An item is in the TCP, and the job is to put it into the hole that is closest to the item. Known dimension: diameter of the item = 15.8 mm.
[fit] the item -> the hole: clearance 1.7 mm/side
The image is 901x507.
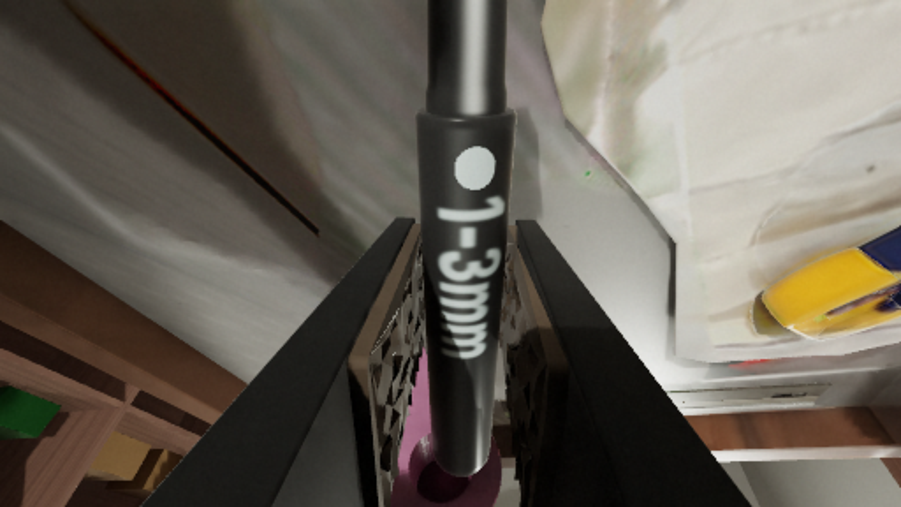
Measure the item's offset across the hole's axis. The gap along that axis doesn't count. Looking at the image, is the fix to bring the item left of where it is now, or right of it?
The fix is to bring it left.

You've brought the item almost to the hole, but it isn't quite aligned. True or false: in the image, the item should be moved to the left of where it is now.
True

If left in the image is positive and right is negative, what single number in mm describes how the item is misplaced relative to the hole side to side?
-5.9 mm

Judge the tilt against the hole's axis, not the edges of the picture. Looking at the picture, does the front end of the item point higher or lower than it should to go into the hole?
lower

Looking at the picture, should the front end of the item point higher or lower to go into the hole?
higher

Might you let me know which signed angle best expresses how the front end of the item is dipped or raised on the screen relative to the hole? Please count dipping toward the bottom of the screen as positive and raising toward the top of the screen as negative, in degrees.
+16.1°
